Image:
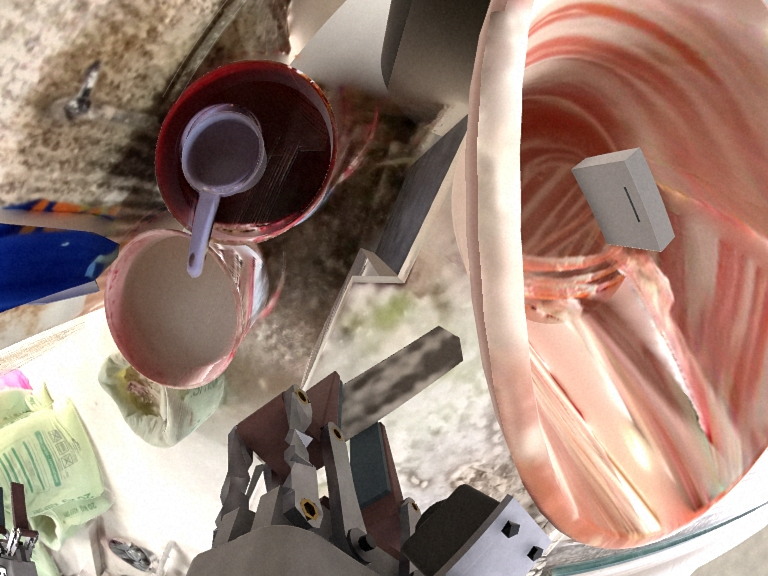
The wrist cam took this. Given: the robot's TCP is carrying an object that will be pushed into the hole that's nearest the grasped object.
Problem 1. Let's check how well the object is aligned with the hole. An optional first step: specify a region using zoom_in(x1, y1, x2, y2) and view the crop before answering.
zoom_in(368, 90, 768, 490)
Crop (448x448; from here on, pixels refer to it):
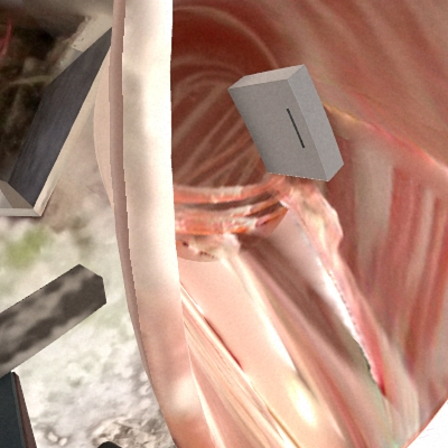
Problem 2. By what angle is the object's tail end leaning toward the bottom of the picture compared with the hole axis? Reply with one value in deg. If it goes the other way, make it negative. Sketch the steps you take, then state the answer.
Leading end at (102, 277)
50 mm back along its center line: (13, 337)
If it were straight, that would be at (14, 340)
The difference has a component of 3.4 px toward the top of the picture
At about 2.12 px/mm, that's 3.4 / 2.12 = 1.6 mm
Its tail end leans asin(1.6 / 50) = 2° that way, so its leading end points toward the bottom of the picture
Final answer: -2
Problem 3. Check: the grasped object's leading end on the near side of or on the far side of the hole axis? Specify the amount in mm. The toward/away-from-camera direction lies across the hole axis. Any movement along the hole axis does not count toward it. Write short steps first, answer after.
Leading end at (102, 277), hole at (296, 128)
Gap along the axis ≈ 137.0 mm
Pushed straight in, it lands at (290, 119)
Its miss has a component of 2.1 px to the near side
Scale that way ≈ 1.07 px/mm
Offset = 2.1 / 1.07 = 2.0 mm
Final answer: Near side, 2.0 mm
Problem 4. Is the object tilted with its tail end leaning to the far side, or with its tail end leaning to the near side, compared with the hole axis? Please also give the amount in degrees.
Far side, 4°
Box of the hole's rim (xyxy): [286, 108, 305, 148]
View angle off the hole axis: 51°
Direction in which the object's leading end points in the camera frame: [0.81, -0.58, -0.09]
